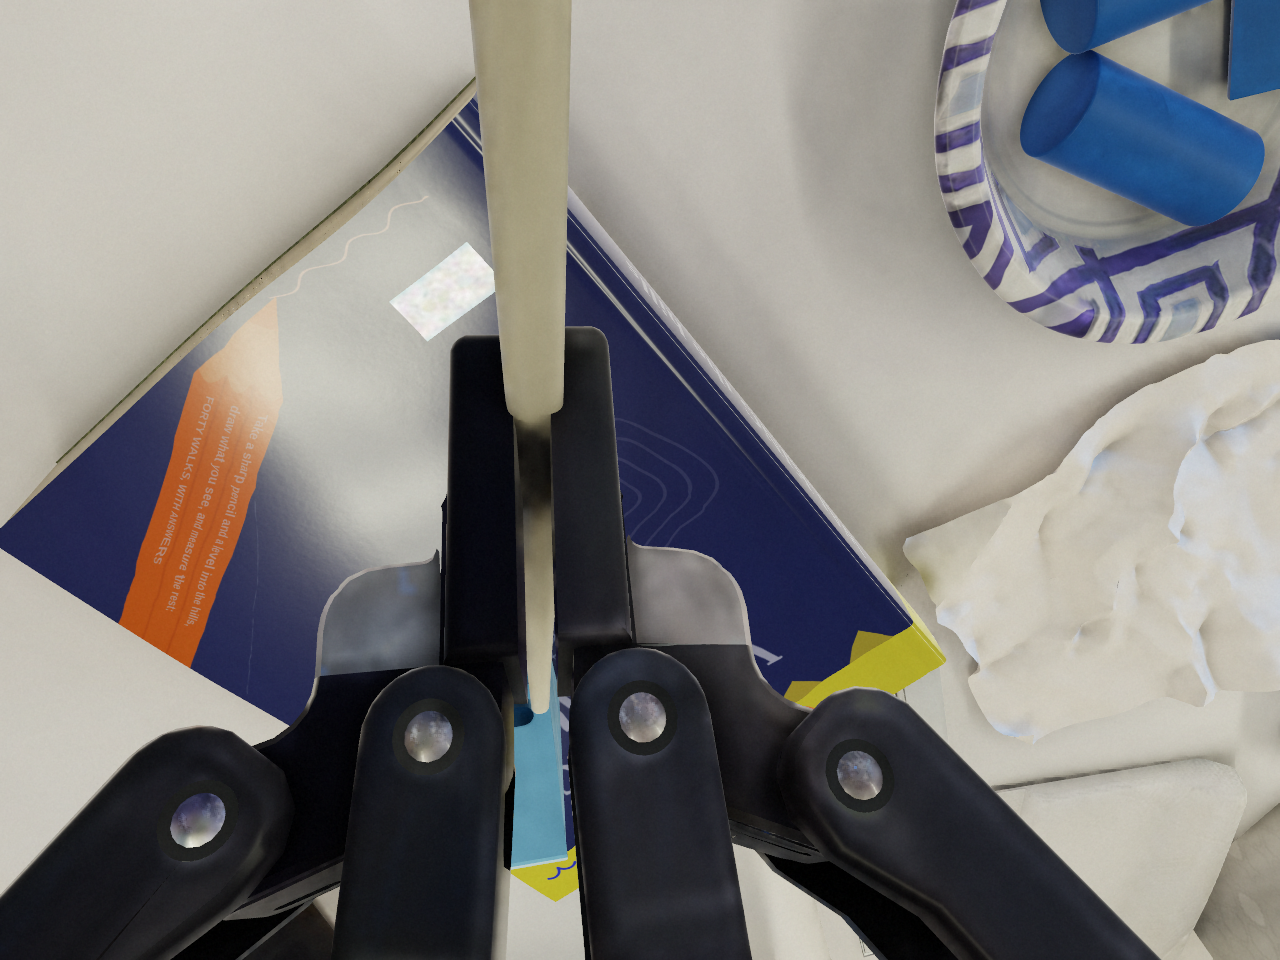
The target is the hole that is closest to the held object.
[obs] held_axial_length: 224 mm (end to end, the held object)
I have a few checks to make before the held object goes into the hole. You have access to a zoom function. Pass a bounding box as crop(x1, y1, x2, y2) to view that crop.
crop(480, 660, 630, 810)
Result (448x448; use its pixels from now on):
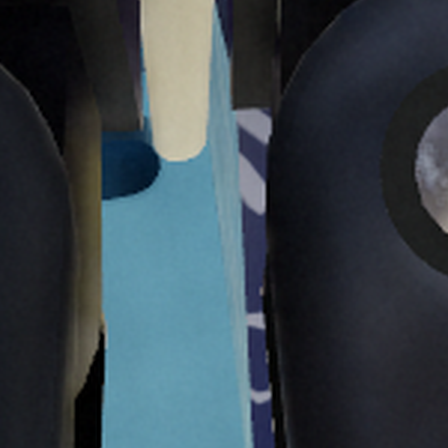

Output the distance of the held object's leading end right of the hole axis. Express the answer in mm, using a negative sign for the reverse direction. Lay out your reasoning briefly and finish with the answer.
Leading end at (179, 142), hole at (113, 155)
Gap along the axis ≈ 26.1 mm
Pushed straight in, it lands at (183, 199)
Its miss has a component of 72.0 px right
Scale that way ≈ 10.91 px/mm
Offset = 72.0 / 10.91 = 6.6 mm
Answer: 6.6

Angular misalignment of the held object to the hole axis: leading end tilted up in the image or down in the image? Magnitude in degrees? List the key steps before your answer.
Leading end at (179, 142)
30 mm back along its center line: (176, 48)
If it were straight, that would be at (175, 61)
The difference has a component of 12.5 px up in the image
At about 13.71 px/mm, that's 12.5 / 13.71 = 0.9 mm
Its back end leans asin(0.9 / 30) = 2° that way, so its leading end points down in the image
Answer: Down, 2°

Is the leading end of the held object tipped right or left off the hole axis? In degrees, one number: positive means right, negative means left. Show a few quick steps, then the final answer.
Leading end at (179, 142)
30 mm back along its center line: (176, 48)
If it were straight, that would be at (175, 61)
The difference has a component of 1.2 px right
At about 13.78 px/mm, that's 1.2 / 13.78 = 0.1 mm
Its back end leans asin(0.1 / 30) = 0° that way
Answer: 0

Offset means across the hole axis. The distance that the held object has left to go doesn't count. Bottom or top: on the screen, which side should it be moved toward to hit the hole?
top

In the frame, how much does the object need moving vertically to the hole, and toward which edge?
3.9 mm, toward the top edge

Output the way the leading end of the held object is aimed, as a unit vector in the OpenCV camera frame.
[-0.09, 0.46, 0.88]

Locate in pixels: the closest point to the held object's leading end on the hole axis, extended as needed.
(102, 94)

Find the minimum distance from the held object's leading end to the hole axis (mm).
7.6 mm
